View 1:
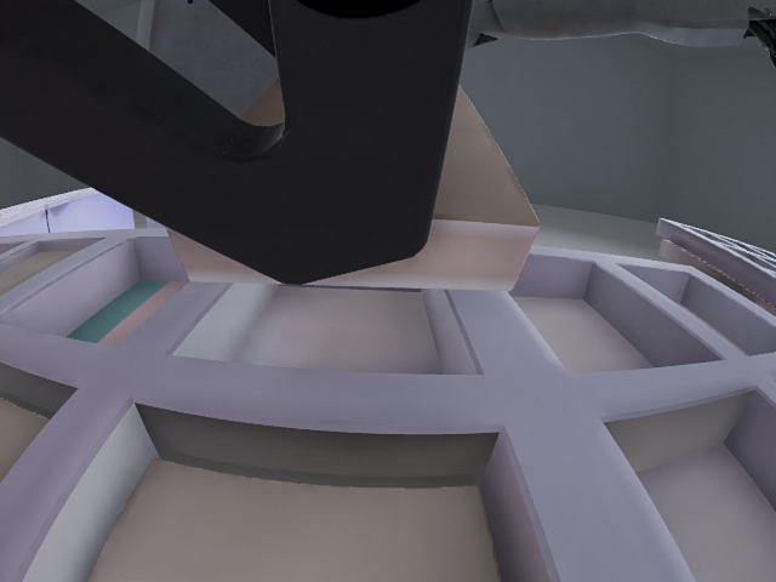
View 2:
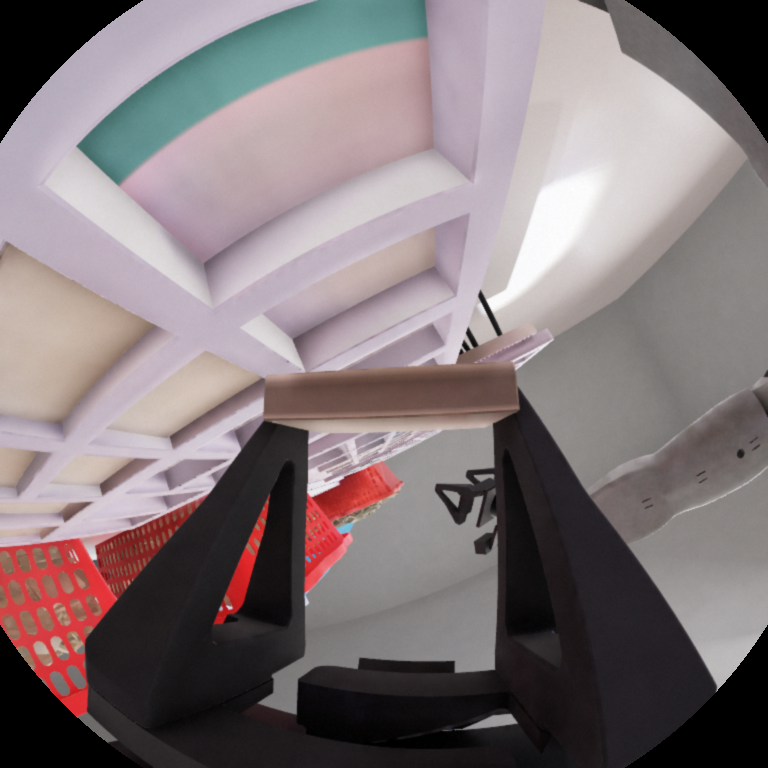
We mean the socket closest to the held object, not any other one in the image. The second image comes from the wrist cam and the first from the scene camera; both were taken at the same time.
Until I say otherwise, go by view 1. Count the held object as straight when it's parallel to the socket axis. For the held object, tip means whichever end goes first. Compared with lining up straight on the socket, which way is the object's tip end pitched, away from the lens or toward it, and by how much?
Away from the lens, 25°
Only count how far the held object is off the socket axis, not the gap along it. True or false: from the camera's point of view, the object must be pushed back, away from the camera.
True
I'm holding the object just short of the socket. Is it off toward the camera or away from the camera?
It's off toward the camera.
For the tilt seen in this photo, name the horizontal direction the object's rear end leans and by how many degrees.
Left, 3°
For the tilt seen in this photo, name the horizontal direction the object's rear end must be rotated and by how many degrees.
Right, 3°
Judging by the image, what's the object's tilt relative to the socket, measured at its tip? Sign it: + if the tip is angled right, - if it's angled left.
3°
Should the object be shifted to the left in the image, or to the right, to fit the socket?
It should be shifted to the left.
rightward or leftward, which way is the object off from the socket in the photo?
rightward
